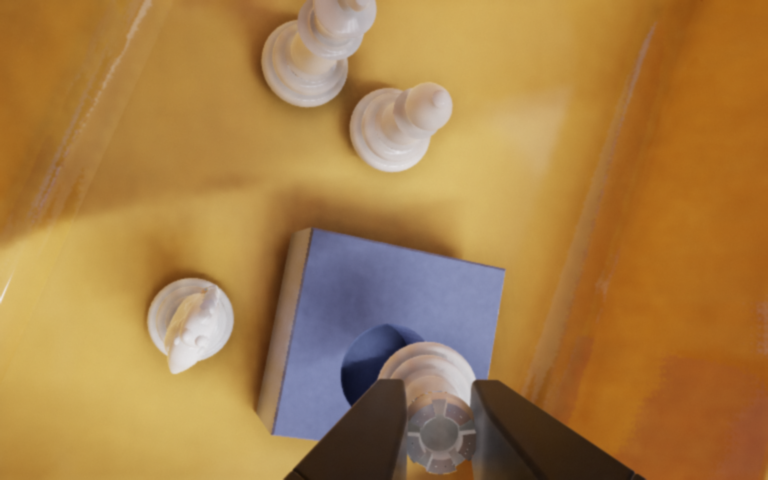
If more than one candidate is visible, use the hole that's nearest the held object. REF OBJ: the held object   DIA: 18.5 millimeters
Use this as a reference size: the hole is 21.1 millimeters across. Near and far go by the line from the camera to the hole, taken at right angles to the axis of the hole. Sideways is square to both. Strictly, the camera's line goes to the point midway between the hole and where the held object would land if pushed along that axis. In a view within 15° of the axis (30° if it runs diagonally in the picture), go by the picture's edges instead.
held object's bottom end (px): [425, 390]
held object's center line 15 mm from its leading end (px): [432, 412]
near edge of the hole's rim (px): [345, 354]
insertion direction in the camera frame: [-0.30, 0.05, 0.95]
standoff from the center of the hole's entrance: 2.11 cm
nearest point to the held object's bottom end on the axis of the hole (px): [424, 388]
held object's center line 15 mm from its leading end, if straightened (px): [458, 404]
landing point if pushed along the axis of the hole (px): [390, 374]

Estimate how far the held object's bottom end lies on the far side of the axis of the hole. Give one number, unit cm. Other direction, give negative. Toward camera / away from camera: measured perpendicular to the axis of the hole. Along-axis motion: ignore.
0.04

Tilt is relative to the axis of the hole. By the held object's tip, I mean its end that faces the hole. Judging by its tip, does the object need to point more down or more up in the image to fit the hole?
down

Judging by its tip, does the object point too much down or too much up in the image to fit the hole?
up

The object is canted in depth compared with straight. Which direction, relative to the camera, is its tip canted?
Away from the camera

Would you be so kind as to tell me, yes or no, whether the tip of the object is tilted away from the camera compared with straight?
Yes
